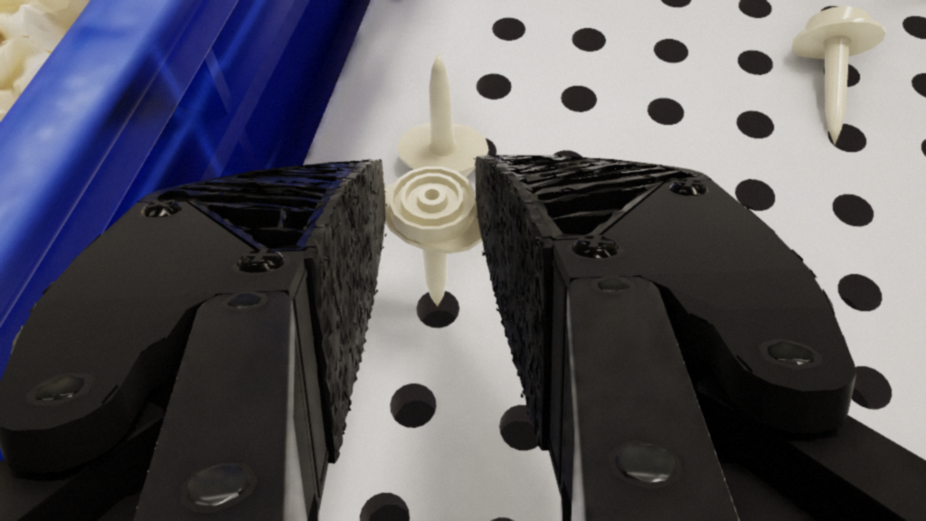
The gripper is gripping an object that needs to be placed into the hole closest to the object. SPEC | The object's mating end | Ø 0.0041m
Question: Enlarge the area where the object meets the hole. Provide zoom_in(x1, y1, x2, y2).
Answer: zoom_in(360, 210, 510, 360)
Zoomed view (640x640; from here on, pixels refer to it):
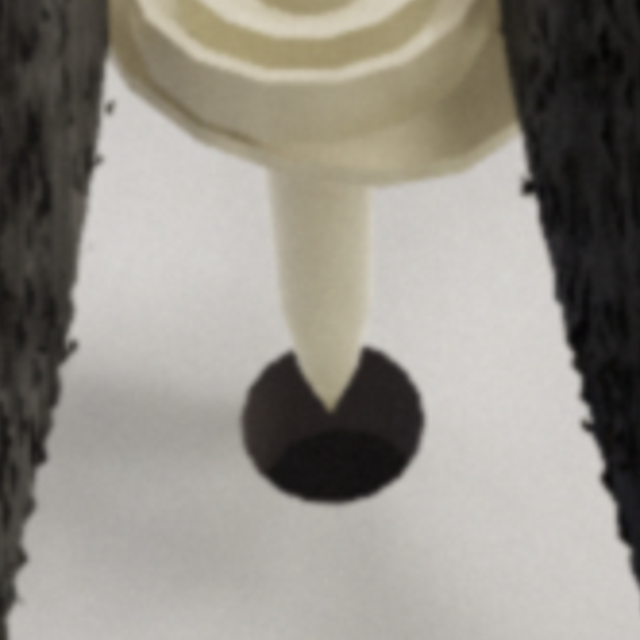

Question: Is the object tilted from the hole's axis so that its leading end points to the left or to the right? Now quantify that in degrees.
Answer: Left, 1°

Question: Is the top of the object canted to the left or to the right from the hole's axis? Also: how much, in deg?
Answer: Right, 1°

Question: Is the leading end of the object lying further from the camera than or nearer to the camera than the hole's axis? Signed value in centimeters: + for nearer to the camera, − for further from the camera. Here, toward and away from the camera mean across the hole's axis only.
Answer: -0.01

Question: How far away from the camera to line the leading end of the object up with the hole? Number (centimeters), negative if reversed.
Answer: -0.01

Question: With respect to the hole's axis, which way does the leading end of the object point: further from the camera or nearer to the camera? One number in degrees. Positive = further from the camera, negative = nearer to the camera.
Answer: -7

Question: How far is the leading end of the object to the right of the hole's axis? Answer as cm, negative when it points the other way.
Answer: -0.01
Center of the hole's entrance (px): [332, 421]
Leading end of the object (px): [330, 413]
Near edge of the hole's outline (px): [340, 504]
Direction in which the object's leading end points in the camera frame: [0.00, 0.62, 0.79]

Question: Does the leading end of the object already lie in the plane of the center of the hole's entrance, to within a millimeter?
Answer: Yes
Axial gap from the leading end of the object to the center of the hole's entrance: 0.08 cm
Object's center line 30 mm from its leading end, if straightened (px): [305, 121]
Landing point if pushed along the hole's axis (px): [331, 419]
